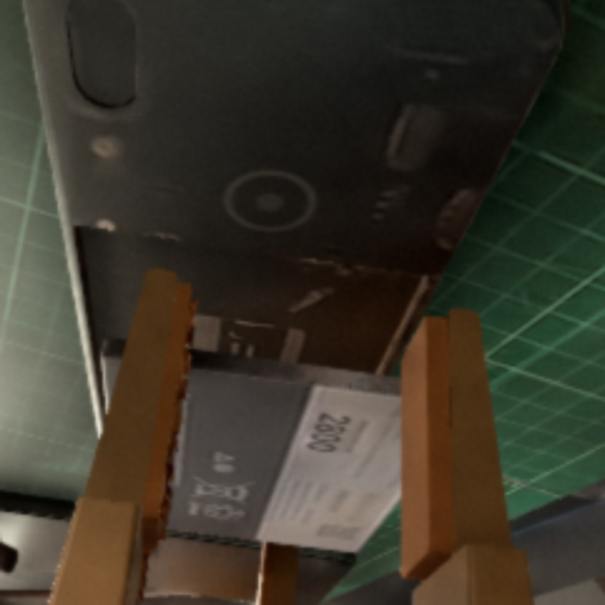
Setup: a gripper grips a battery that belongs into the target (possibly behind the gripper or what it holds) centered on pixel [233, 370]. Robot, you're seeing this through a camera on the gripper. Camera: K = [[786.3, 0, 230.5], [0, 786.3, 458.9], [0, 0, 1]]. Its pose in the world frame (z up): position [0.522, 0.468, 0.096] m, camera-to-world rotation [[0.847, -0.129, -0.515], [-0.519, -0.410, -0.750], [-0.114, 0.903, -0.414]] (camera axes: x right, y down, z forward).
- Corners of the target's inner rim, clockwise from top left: (71,224), (432,275), (337,464), (104,432)
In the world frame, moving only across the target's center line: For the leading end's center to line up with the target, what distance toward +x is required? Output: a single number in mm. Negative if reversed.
-9
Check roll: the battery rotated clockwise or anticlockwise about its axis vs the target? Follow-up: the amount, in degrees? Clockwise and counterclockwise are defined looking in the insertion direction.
Clockwise, 1°
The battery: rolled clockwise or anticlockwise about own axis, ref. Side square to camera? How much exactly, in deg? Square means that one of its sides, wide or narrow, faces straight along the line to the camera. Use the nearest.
Clockwise, 5°
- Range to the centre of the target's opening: 17.2 cm
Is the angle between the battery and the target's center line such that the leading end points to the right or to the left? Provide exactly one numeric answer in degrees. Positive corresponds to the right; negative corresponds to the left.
-1
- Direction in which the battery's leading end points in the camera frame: [0.10, -0.90, 0.42]
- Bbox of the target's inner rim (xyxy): [71, 224, 432, 464]
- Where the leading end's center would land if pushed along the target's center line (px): (270,364)
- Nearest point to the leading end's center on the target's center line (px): (221,465)
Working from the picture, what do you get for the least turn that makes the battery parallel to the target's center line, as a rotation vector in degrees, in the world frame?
[0, -1, 0]
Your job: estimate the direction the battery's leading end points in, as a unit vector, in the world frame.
[-0.01, 0.00, -1.00]
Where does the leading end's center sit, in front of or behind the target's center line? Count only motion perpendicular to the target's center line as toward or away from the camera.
In front
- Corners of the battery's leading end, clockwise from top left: (103,333), (476,386), (357,541), (118,509)
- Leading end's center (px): (259,461)
